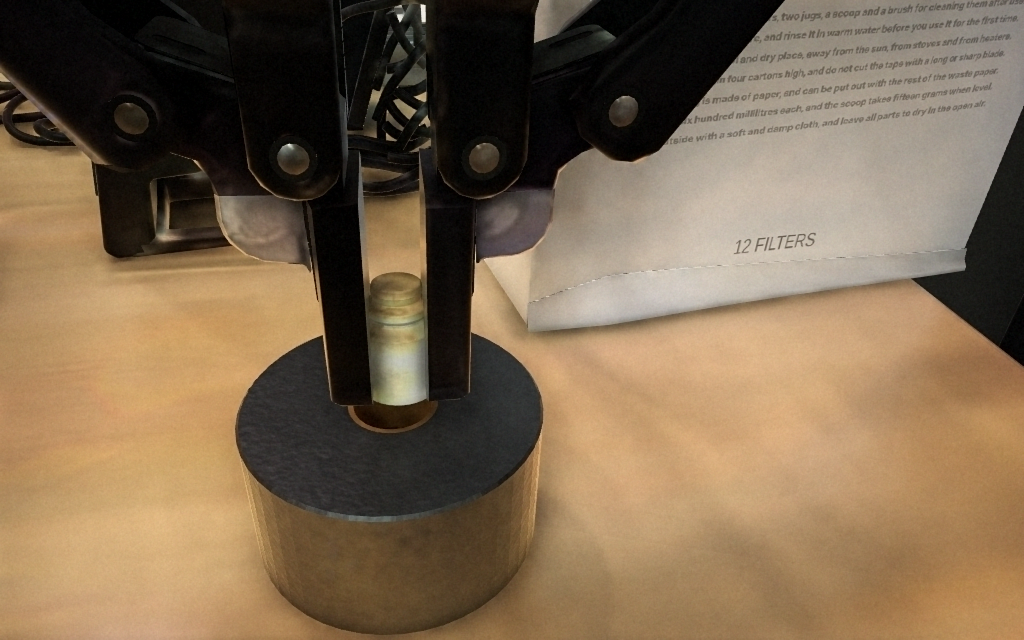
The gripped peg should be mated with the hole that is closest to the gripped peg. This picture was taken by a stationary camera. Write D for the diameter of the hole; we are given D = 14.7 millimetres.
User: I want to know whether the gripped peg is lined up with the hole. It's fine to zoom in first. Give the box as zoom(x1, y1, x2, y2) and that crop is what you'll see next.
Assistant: zoom(280, 240, 560, 520)
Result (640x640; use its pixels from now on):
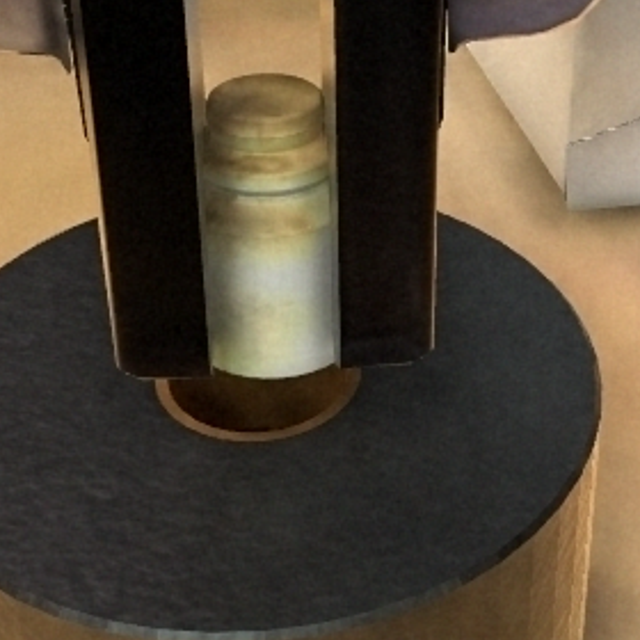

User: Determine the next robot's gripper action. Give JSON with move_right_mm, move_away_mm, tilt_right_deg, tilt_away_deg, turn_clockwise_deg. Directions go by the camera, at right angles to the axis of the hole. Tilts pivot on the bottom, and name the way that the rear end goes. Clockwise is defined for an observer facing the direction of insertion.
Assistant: {"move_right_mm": -1.5, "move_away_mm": 3.7, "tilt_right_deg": 0, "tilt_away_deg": -6, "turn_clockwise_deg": 0}
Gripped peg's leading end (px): [275, 334]
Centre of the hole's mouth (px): [258, 372]
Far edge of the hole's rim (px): [256, 317]
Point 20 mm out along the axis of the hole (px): [246, 169]
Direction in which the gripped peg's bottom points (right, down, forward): [-0.03, 0.89, 0.46]

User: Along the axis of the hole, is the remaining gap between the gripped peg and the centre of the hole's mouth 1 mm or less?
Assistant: No
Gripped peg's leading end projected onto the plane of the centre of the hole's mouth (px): [279, 400]
